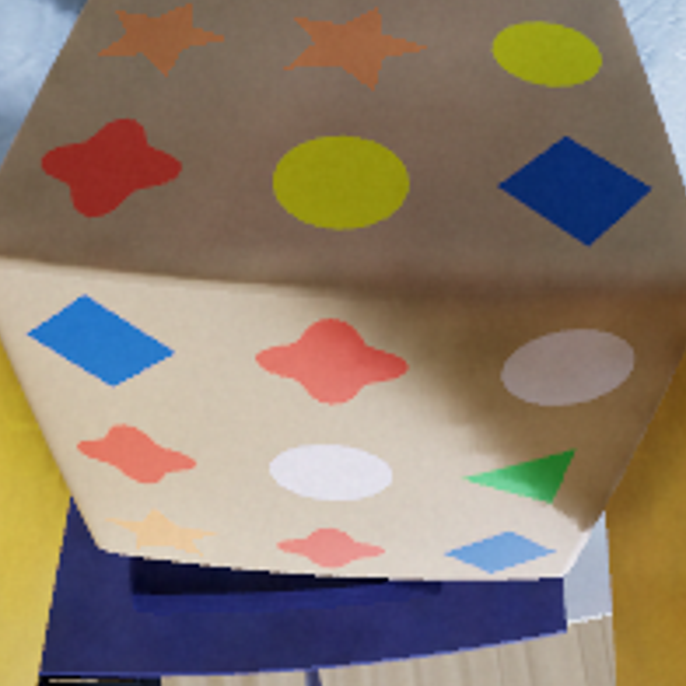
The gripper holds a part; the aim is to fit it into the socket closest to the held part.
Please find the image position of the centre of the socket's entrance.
(285, 460)
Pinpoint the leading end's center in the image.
(343, 389)
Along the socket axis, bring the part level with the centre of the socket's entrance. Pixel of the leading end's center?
(267, 422)
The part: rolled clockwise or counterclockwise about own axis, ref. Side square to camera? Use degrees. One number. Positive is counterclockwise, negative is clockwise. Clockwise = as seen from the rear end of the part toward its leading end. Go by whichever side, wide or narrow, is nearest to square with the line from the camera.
-2
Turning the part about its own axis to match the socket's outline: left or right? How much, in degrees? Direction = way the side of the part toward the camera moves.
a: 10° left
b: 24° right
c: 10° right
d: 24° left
c
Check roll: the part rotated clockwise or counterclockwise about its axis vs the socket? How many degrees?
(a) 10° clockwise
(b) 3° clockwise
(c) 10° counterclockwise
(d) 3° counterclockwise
a
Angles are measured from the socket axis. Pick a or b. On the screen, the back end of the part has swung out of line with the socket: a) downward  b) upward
b
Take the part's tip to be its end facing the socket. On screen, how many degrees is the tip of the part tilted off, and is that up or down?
26°, down
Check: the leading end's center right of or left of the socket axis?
Left
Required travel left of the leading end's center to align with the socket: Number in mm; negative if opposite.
-4
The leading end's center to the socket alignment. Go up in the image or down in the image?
Down
